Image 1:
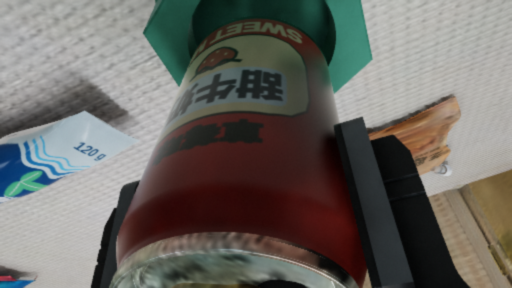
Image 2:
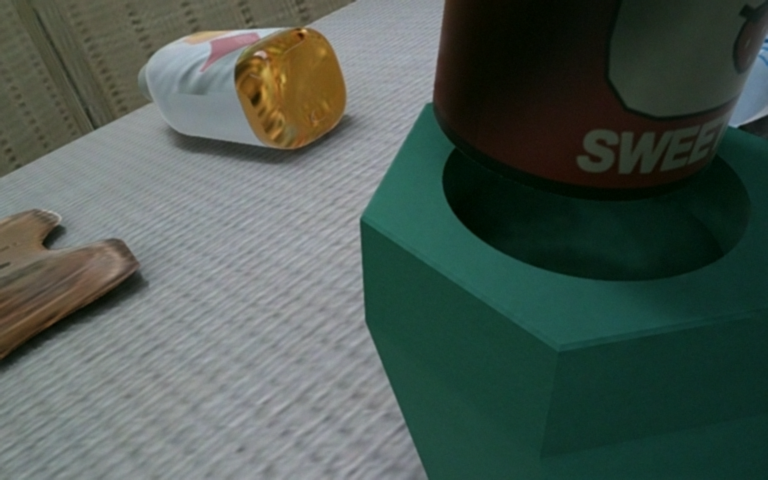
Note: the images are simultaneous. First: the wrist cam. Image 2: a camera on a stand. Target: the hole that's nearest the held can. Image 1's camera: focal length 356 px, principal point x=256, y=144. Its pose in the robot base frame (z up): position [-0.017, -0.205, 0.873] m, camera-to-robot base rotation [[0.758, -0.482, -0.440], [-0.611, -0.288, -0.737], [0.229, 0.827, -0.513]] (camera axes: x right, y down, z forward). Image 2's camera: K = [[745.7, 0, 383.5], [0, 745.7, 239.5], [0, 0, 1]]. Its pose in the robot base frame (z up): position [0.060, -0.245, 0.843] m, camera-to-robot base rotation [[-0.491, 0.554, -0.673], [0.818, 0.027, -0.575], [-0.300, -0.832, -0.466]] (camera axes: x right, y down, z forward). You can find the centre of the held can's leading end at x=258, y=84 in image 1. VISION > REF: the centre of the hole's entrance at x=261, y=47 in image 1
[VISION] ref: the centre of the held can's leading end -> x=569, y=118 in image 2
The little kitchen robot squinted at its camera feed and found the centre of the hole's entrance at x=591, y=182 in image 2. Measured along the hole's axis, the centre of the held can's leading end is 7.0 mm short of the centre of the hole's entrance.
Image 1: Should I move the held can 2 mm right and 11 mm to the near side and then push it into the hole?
No. Swing the held can's rear end 4° right and 4° to the far side, pivoting on its leading end. Then make that move, and push it straight in.
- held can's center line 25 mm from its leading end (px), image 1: x=254, y=123
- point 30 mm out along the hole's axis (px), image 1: x=265, y=95
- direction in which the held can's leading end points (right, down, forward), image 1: [0.06, -0.64, 0.76]
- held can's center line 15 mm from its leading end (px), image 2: x=589, y=44
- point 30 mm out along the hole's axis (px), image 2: x=619, y=24
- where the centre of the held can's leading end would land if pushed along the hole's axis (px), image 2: x=565, y=150
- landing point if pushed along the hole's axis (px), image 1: x=258, y=74
